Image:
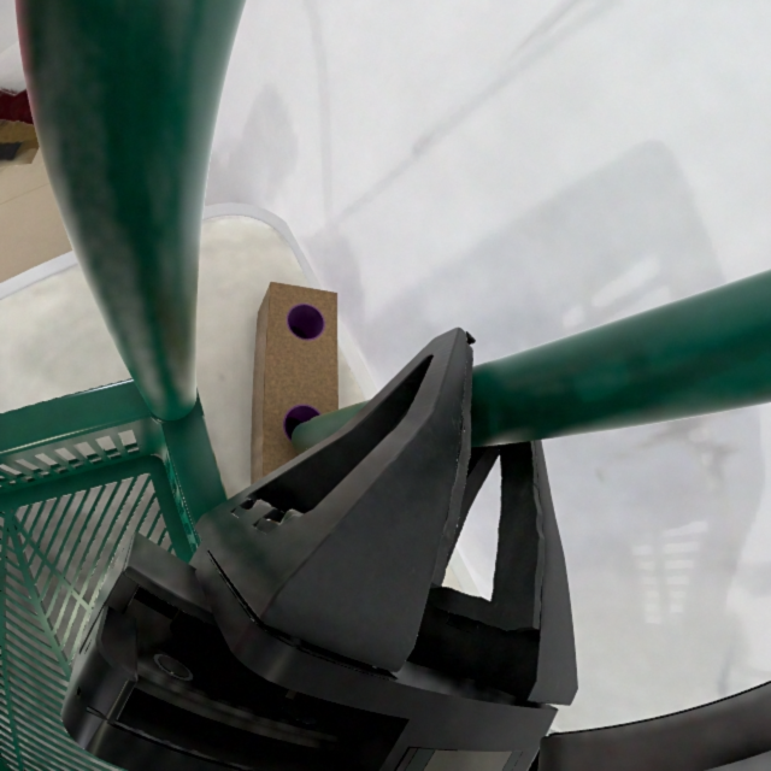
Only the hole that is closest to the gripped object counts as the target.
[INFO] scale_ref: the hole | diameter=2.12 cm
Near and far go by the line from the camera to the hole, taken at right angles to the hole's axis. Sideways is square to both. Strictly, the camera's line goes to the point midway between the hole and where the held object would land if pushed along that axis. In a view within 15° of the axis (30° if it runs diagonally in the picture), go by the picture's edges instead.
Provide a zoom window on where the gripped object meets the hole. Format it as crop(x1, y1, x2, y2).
crop(230, 350, 360, 480)
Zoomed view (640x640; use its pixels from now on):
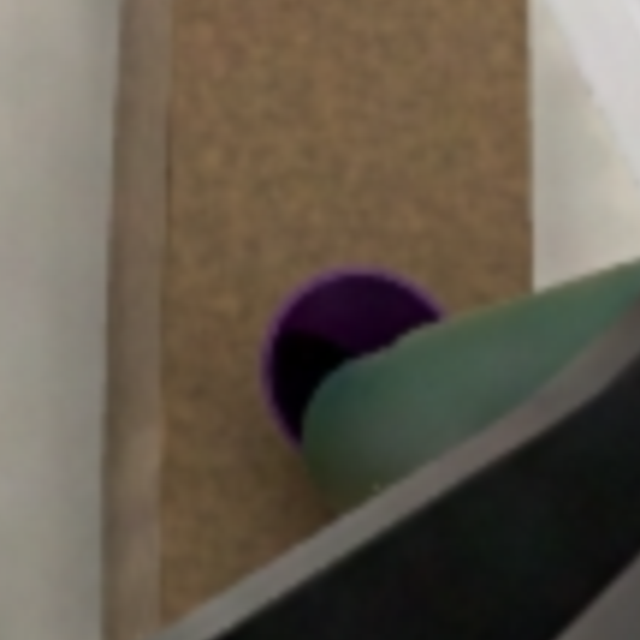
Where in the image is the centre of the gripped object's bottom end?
(384, 443)
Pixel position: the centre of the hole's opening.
(365, 373)
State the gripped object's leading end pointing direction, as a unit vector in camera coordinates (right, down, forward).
[-0.53, 0.19, 0.83]
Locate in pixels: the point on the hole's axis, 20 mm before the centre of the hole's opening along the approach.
(421, 336)
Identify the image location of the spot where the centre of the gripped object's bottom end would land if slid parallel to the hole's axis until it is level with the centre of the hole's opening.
(375, 447)
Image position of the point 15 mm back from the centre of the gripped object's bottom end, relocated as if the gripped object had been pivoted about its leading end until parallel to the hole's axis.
(426, 421)
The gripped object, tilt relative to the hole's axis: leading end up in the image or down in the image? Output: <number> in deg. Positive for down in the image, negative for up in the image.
-6
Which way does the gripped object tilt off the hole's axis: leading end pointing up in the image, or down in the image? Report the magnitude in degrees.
6° up
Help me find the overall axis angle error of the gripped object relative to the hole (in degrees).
6
